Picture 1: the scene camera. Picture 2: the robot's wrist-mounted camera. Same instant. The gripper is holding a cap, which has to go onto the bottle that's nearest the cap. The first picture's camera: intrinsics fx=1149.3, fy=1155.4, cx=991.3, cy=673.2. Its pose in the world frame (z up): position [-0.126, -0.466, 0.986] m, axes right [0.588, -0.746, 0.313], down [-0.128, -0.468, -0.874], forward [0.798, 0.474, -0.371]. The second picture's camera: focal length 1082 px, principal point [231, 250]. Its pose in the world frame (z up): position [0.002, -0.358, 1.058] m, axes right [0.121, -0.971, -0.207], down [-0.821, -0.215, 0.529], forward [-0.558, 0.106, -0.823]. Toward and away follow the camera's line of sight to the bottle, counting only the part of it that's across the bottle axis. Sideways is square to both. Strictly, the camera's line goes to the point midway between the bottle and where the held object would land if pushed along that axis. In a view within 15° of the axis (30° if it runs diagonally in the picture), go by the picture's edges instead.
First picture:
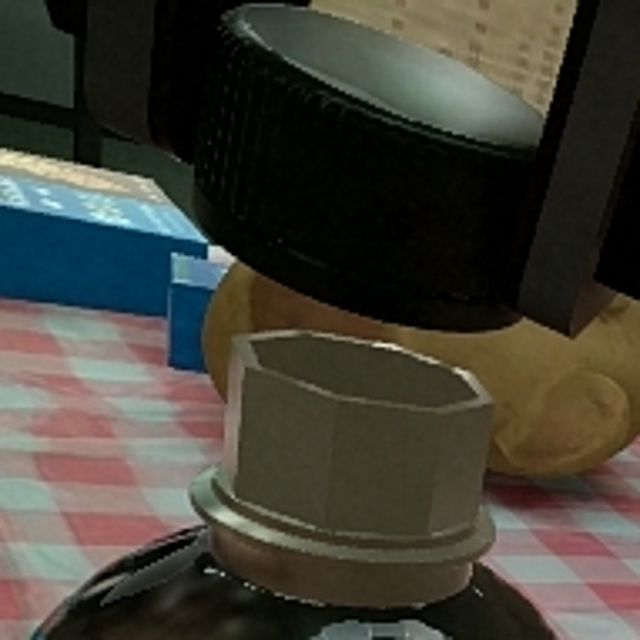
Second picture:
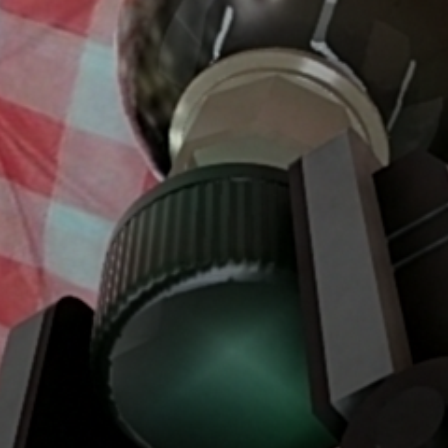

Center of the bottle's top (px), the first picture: [368, 369]
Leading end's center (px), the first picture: [372, 255]
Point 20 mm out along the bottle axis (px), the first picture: [391, 167]
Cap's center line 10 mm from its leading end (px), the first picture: [392, 156]
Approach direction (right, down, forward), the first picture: [-0.31, 0.87, 0.37]
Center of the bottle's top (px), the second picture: [255, 214]
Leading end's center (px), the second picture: [238, 276]
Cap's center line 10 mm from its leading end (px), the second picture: [238, 334]
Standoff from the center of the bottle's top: 11.6 mm
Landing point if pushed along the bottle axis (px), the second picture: [257, 222]
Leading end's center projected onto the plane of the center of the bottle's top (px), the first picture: [359, 370]
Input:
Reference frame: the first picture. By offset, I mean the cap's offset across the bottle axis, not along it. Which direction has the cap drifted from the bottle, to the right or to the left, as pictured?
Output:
It has drifted to the left.
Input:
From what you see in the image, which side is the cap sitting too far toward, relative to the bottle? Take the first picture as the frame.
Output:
The left
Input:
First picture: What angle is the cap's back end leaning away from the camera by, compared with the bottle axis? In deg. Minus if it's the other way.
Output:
-11
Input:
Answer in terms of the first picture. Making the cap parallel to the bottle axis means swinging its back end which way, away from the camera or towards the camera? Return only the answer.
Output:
Away
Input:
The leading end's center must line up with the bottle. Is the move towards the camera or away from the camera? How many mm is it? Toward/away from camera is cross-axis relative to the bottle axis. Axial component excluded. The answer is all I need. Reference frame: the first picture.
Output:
0.9 mm away
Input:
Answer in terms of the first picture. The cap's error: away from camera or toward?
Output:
Toward the camera.
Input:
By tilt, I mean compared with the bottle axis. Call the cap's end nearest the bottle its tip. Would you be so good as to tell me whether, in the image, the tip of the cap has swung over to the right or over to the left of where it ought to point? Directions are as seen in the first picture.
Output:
It has swung 4° over to the left.
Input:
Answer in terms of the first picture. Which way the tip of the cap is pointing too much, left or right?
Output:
It points too much to the left.
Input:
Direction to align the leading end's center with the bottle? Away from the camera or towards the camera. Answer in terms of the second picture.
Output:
Towards
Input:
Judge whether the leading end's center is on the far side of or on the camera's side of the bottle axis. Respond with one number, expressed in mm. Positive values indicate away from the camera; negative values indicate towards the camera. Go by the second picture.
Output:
+1.0
